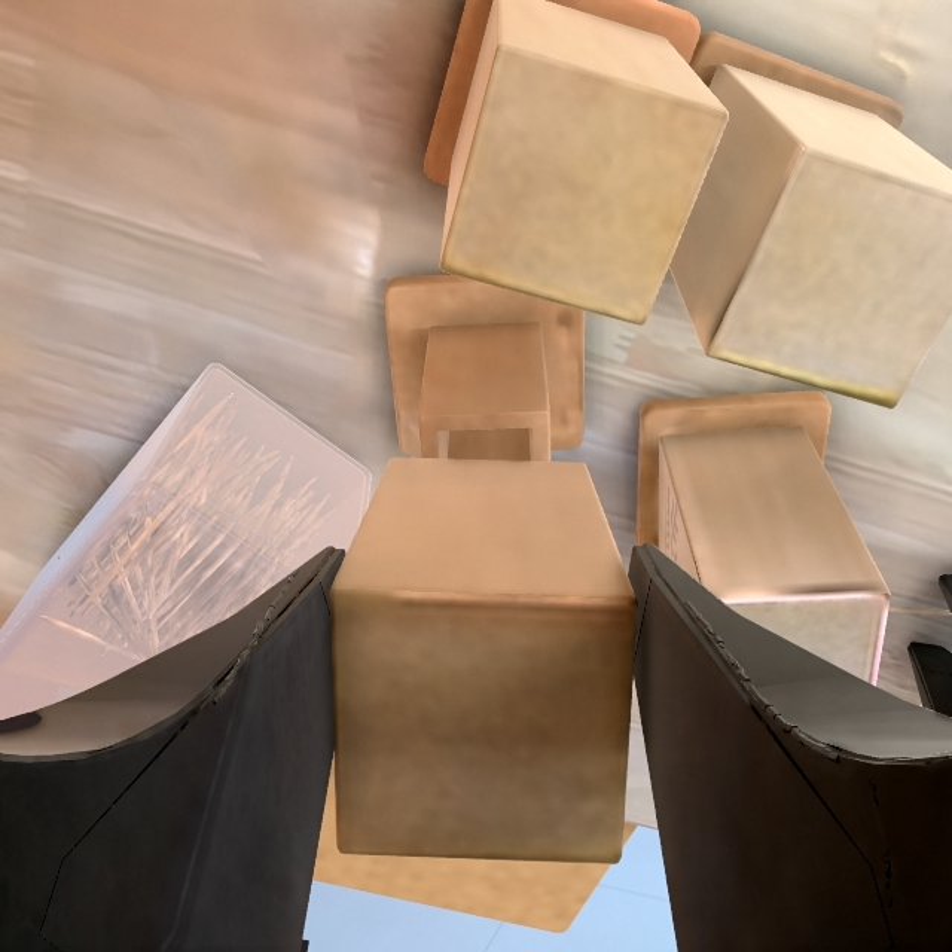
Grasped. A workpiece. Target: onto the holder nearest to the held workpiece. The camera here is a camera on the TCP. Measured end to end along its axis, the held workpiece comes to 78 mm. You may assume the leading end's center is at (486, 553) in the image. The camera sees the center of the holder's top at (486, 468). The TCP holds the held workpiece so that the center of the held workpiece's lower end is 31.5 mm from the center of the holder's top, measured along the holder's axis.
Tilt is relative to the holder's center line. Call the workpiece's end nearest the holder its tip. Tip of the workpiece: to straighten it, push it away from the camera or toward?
Toward

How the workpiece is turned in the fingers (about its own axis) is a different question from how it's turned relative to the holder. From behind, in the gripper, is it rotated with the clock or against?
with

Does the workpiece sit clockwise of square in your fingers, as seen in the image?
Yes

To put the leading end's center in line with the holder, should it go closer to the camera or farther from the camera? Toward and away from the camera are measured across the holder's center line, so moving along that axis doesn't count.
Closer

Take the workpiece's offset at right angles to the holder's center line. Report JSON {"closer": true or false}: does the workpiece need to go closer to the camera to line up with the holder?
{"closer": true}

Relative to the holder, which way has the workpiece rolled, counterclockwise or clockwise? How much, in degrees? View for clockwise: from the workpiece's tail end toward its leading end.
Clockwise, 3.6°

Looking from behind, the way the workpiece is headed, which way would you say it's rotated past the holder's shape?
Clockwise.
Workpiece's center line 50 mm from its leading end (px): (483, 650)
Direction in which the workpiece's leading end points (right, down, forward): [0.02, -0.25, 0.97]
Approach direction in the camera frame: [0.01, -0.54, 0.84]
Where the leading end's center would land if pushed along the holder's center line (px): (486, 475)
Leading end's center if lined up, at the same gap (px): (485, 546)
